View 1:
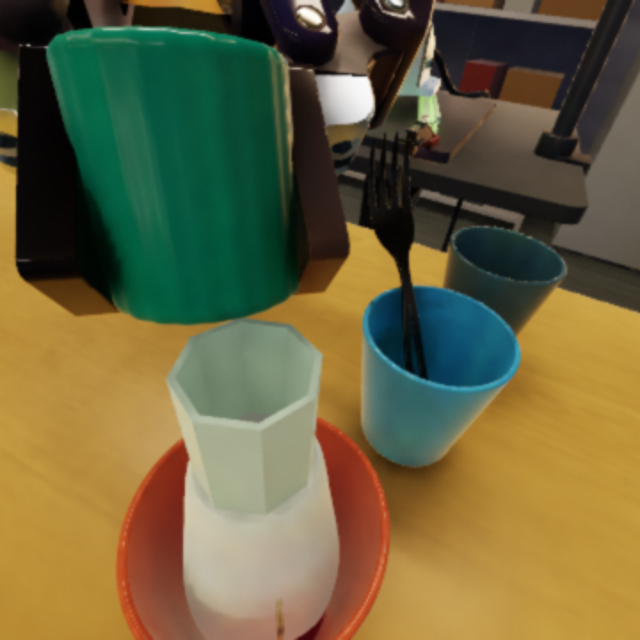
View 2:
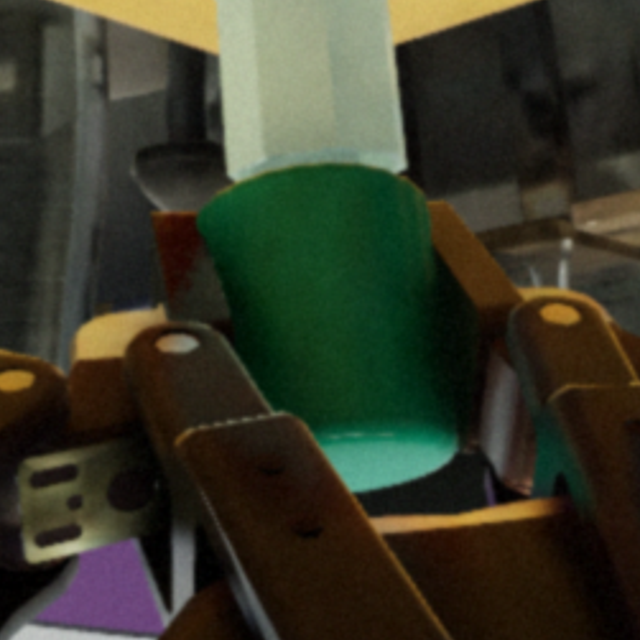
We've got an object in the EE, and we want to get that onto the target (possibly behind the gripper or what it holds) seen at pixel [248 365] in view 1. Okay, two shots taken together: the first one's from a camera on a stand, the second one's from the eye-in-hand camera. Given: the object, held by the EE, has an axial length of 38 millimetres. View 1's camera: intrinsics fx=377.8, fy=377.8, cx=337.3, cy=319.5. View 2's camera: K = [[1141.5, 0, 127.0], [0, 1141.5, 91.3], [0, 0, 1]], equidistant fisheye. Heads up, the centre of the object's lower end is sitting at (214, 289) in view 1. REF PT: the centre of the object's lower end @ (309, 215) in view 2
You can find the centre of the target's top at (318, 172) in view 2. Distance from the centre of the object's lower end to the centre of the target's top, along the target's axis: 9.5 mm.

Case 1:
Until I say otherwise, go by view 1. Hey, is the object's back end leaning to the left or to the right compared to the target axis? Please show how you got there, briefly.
Leading end at (214, 289)
30 mm back along its center line: (186, 113)
If it were straight, that would be at (191, 119)
The difference has a component of 6.4 px to the left
At about 7.0 px/mm, that's 6.4 / 7.0 = 0.9 mm
Its back end leans asin(0.9 / 30) = 2° that way, so its leading end points to the right
Final answer: Left
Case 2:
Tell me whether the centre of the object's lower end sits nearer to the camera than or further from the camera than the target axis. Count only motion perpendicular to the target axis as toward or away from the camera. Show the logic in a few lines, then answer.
View 1: leading end at (214, 289), target at (248, 365)
View 2: leading end at (309, 215), target at (318, 172)
Let g be the gap along the axis, d the offset away from view 1's camera, and s the offset to the right in view 1
s ≈ -4.9 mm
In view 1 it looks 15.5 mm out along the axis: 0.69 g + 0.73 d + 0.03 s = 15.5
In view 2 it looks 6.2 mm out along the axis: 0.97 g - 0.22 d + 0.05 s = 6.2
Solving: g = 9.5 mm, d = 12.5 mm
Final answer: Further
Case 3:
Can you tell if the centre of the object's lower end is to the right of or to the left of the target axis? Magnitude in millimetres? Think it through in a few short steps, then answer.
Leading end at (214, 289), target at (248, 365)
Gap along the axis ≈ 9.5 mm
Pushed straight on, it lands at (218, 325)
Its miss has a component of 25.3 px to the left
Scale that way ≈ 5.18 px/mm
Offset = 25.3 / 5.18 = 4.9 mm
Final answer: Left, 4.9 mm
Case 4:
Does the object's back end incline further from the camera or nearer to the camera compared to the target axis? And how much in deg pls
Further, 15°
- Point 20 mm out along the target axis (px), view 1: (242, 278)
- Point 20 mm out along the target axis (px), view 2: (328, 297)
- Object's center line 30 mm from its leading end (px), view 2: (330, 413)
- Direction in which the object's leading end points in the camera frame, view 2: [-0.02, -0.84, 0.55]
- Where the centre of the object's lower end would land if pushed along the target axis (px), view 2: (304, 152)
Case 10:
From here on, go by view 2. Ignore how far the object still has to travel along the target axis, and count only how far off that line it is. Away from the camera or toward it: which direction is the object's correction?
Away from the camera.
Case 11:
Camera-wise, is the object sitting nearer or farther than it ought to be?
nearer
